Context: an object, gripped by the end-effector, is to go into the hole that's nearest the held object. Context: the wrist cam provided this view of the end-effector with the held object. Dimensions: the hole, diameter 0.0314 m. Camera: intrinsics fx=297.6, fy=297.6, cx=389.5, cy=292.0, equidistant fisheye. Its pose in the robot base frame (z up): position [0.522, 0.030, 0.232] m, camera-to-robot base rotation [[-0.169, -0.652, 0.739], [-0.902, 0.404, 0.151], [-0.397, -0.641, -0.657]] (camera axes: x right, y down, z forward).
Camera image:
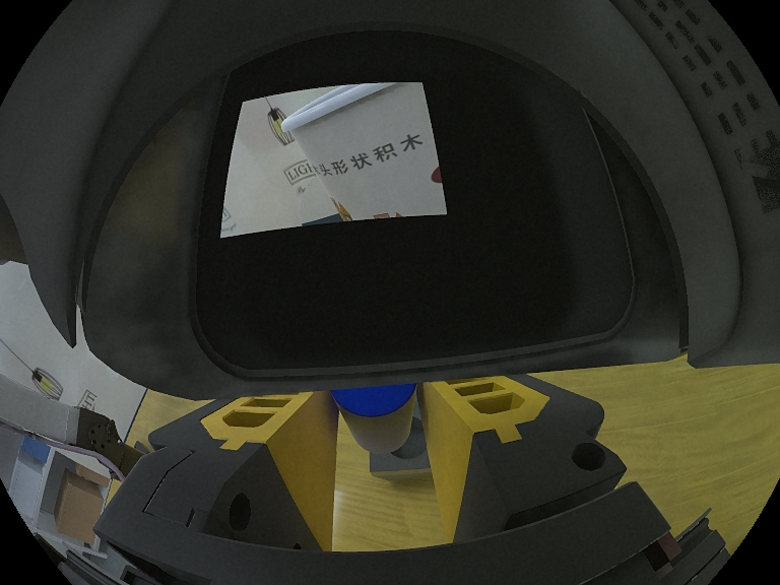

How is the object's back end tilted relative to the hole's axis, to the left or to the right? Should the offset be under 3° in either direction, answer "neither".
neither
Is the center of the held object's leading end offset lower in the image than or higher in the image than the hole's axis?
lower
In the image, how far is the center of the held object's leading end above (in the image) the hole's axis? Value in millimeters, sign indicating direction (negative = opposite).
-9.8
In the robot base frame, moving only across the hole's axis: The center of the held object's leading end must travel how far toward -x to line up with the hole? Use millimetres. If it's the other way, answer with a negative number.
-7.1
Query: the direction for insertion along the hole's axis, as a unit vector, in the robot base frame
[0.11, 0.36, -0.93]
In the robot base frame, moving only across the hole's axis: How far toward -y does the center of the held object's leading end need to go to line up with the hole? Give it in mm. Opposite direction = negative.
14.8
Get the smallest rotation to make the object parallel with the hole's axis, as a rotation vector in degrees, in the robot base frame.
[0, 0, 0]
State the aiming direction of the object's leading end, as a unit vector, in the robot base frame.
[0.11, 0.36, -0.93]
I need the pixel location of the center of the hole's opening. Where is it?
[406, 436]
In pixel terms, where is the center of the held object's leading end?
[380, 426]
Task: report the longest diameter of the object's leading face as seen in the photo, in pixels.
59 px
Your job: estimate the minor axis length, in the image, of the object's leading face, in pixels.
54 px
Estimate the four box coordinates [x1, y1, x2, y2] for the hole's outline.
[383, 415, 429, 458]
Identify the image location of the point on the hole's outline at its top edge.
[406, 415]
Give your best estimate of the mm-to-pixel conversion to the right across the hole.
1.5
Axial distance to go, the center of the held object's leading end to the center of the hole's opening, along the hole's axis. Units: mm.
Hard to tell when looking along the axis: probably 53 to 75 mm. A side view would settle it.
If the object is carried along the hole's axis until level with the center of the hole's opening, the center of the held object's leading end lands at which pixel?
[385, 450]
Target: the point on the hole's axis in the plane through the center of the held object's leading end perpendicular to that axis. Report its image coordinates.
[410, 407]
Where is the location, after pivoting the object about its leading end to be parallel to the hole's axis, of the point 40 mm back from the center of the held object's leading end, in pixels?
[375, 395]
